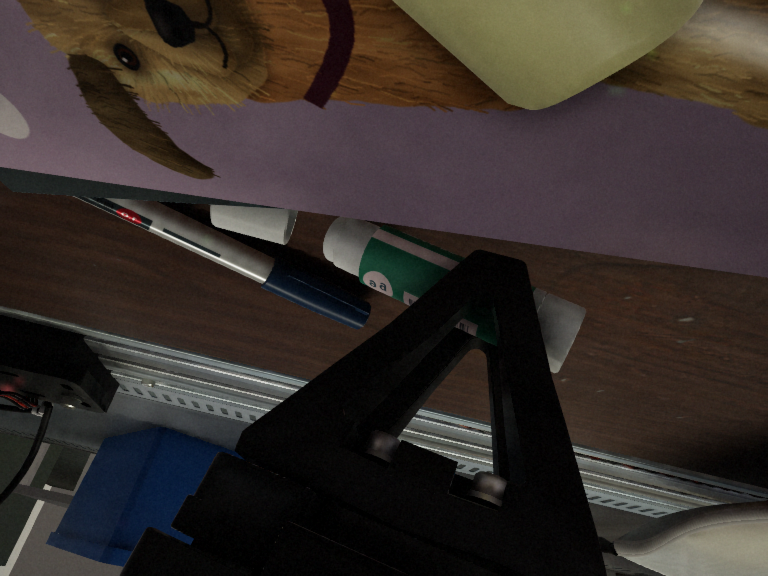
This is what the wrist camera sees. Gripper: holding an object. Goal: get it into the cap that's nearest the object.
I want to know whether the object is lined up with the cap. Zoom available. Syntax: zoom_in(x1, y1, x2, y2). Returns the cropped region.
zoom_in(210, 80, 470, 340)
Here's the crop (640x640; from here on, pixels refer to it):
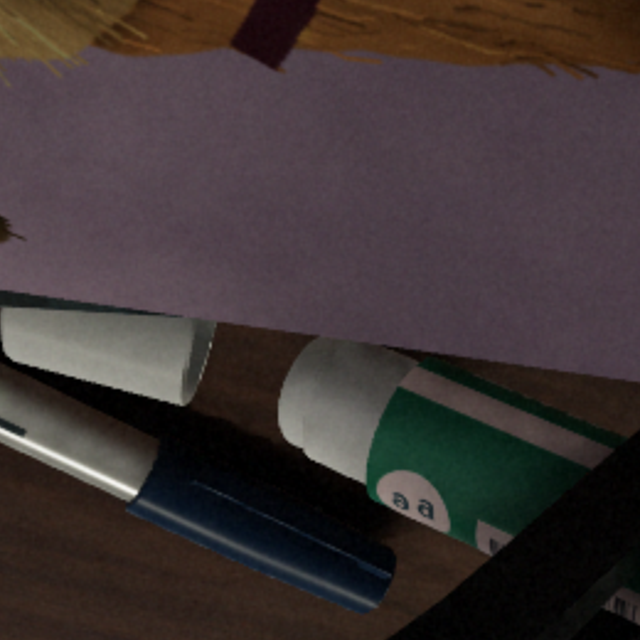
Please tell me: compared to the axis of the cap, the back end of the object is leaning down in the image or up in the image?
down
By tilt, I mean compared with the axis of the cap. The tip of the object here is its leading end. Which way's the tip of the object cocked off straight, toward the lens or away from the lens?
Away
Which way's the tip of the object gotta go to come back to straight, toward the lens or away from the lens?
Toward
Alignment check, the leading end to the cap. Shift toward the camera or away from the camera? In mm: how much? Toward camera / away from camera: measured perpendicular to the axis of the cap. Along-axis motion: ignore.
Hard to tell from this view: probably between 13.0 mm toward and 3.0 mm toward. A closer look or another angle would help.
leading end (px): x=308, y=386
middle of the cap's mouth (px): x=205, y=326
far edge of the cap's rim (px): x=214, y=329
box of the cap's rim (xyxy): [186, 257, 224, 395]
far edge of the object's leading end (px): x=331, y=394
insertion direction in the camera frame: [-0.97, -0.25, -0.07]
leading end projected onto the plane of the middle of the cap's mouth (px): x=206, y=359
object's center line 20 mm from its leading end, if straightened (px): x=461, y=426
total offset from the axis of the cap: 9.3 mm
